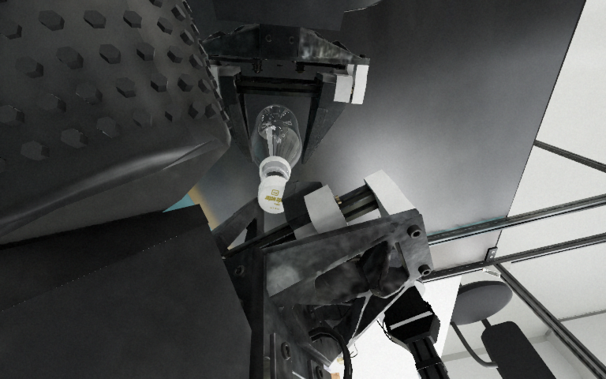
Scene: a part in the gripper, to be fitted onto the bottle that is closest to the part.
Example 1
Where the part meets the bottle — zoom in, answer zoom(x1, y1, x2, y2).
zoom(230, 130, 330, 230)
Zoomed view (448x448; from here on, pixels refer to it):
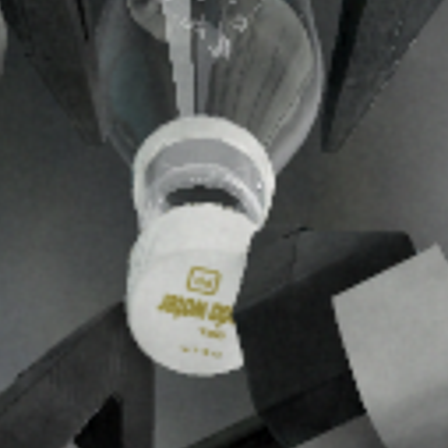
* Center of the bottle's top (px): (201, 231)
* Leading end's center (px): (203, 268)
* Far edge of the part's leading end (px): (200, 331)
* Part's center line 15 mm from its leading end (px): (203, 305)
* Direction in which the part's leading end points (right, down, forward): [-0.12, -0.48, 0.87]
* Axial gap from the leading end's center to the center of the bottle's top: 2.9 mm
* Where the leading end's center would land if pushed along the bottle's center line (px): (203, 261)

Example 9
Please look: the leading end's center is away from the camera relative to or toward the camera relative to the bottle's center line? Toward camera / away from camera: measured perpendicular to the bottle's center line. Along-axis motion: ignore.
Away

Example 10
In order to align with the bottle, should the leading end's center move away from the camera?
No

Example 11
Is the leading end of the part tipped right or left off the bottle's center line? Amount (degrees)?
Left, 1°

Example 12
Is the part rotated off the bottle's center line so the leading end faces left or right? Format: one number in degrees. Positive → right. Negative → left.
-1

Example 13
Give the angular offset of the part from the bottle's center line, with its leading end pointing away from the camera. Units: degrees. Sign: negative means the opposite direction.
+4
